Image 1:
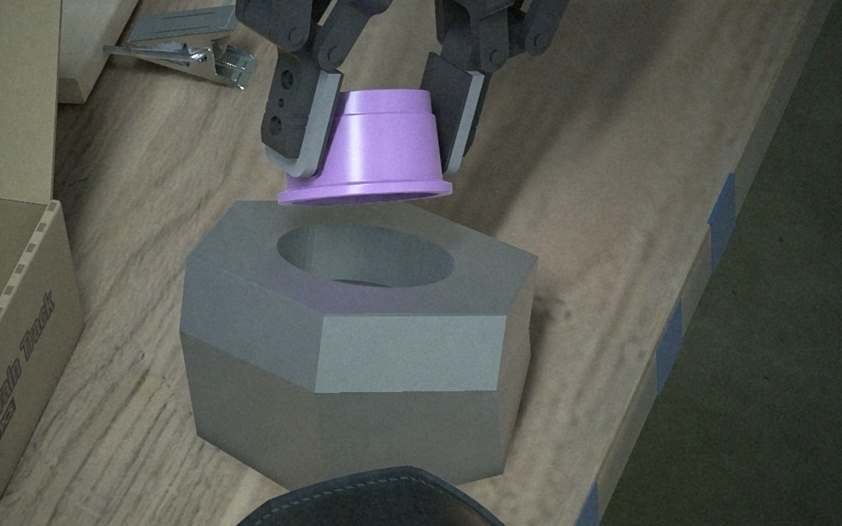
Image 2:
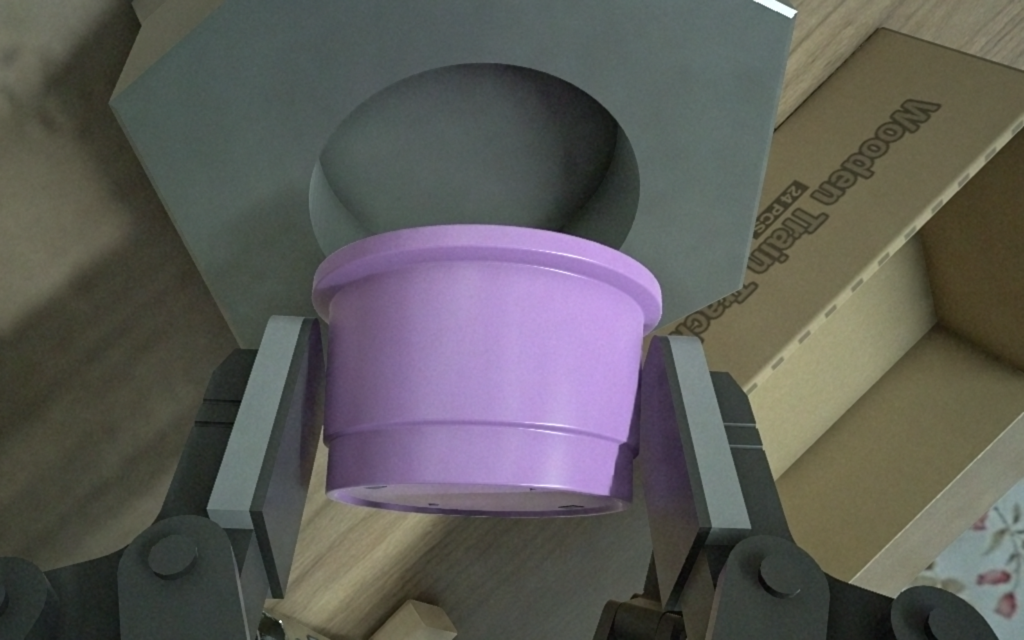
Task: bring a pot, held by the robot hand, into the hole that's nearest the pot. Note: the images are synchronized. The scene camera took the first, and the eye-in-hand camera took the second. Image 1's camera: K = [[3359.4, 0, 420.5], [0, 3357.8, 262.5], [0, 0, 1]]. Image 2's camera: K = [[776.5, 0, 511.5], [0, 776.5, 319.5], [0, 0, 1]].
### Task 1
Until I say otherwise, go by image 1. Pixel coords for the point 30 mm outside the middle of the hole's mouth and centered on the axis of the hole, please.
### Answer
(376,169)

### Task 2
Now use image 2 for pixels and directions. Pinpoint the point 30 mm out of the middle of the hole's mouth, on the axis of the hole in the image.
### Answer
(492,336)

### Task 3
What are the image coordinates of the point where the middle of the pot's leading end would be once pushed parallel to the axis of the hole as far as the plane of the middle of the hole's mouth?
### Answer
(479,227)

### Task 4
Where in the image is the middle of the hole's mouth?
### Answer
(477,213)

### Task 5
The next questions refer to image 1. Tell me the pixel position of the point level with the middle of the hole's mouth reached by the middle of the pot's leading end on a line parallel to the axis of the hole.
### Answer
(358,251)

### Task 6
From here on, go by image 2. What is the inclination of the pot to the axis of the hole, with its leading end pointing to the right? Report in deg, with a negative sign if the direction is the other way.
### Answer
9

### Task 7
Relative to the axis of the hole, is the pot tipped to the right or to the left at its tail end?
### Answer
Left

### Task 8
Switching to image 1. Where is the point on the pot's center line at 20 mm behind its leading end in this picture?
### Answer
(361,138)

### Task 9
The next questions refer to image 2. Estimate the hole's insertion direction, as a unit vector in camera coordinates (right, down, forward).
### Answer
[-0.11, -0.74, 0.67]

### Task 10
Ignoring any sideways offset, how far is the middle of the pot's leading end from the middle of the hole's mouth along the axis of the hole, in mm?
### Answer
18.7 mm

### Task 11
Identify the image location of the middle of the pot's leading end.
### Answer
(488,299)

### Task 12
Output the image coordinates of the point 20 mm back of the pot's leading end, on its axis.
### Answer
(483,414)

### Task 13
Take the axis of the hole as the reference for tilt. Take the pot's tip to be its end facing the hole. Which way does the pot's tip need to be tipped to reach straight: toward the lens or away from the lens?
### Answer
Away from the lens, by 23°.

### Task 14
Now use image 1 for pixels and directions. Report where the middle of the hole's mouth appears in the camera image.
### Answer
(366,254)

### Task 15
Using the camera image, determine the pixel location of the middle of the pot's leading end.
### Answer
(365,198)

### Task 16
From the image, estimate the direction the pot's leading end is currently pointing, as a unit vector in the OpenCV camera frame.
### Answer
[0.06, 1.00, -0.03]

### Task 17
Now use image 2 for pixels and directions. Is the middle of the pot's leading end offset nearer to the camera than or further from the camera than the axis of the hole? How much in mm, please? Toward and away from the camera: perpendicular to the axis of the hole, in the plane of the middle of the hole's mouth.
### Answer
3.4 mm further

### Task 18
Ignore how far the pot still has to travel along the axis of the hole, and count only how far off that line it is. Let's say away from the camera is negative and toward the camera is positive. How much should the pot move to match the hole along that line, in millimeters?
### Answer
+3.4 mm

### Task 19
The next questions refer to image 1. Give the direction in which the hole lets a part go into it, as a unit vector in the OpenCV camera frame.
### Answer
[-0.12, 0.93, 0.34]

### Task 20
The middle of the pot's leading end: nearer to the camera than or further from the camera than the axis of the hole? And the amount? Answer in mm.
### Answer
2.3 mm further

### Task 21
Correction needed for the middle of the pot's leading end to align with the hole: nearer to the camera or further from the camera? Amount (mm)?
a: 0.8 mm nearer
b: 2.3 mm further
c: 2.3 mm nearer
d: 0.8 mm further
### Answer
c
